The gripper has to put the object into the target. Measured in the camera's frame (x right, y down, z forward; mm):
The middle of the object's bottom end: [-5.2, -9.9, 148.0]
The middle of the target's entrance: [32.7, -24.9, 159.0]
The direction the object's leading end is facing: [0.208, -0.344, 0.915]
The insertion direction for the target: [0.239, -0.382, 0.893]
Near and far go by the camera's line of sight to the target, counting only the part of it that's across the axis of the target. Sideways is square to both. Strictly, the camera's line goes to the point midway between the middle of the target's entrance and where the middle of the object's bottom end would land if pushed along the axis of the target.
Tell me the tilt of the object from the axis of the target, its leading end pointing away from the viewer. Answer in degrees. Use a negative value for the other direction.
+3
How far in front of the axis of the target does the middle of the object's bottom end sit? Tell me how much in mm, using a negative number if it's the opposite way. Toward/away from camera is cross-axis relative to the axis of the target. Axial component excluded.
-23.1
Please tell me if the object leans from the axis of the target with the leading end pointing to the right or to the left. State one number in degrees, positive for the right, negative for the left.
0
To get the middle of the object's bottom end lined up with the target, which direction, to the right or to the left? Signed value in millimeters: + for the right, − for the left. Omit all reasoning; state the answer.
+25.3
